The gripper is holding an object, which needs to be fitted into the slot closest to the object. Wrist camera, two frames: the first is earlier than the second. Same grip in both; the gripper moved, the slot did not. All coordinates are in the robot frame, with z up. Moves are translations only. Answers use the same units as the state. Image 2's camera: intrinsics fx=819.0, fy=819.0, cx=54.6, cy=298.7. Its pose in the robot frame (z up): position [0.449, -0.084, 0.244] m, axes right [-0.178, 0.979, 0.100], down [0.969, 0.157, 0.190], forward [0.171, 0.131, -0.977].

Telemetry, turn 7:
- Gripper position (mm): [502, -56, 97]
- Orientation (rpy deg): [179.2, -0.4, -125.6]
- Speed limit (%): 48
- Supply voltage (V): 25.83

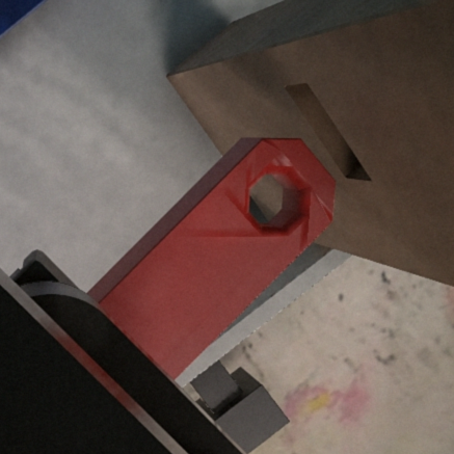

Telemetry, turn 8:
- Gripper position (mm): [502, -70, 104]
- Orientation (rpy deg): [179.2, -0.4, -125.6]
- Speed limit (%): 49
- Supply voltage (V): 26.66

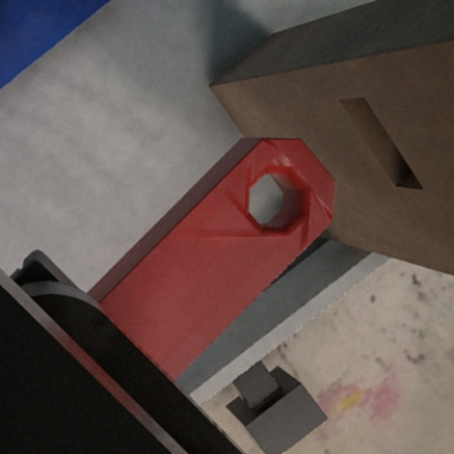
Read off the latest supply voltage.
26.66 V
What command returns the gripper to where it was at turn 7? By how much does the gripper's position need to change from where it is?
[0, 14, -7]
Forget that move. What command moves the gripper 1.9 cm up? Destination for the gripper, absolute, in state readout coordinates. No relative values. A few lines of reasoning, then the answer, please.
Now at [502, -70, 104]
Move by [0, 0, 19]
x: 502 + 0 = 502
y: -70 + 0 = -70
z: 104 + 19 = 123
=> [502, -70, 123]
